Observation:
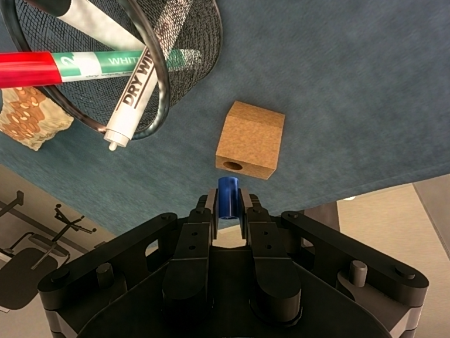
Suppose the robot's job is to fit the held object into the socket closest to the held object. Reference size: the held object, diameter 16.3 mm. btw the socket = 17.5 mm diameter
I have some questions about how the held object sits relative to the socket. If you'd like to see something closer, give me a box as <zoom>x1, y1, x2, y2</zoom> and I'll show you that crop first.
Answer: <zoom>180, 150, 300, 270</zoom>
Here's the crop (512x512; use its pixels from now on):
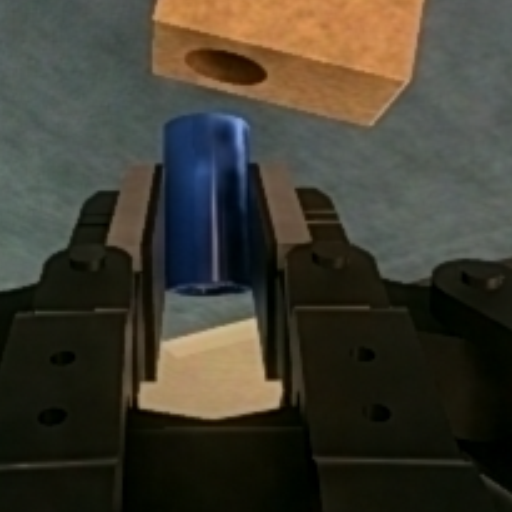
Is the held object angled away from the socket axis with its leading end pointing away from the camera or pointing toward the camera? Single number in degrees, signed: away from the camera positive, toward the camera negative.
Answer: +2
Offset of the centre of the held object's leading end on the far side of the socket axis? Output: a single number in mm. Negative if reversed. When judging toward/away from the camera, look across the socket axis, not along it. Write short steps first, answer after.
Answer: Leading end at (205, 126), socket at (225, 67)
Gap along the axis ≈ 16.2 mm
Pushed straight in, it lands at (224, 49)
Its miss has a component of 17.2 px toward the camera
Scale that way ≈ 1.88 px/mm
Offset = 17.2 / 1.88 = 9.1 mm
=> -9.1
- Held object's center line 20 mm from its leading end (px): (207, 233)
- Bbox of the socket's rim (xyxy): [184, 48, 267, 85]
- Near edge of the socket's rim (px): (229, 51)
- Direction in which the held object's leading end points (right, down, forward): [-0.02, -0.93, 0.36]
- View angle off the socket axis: 69°
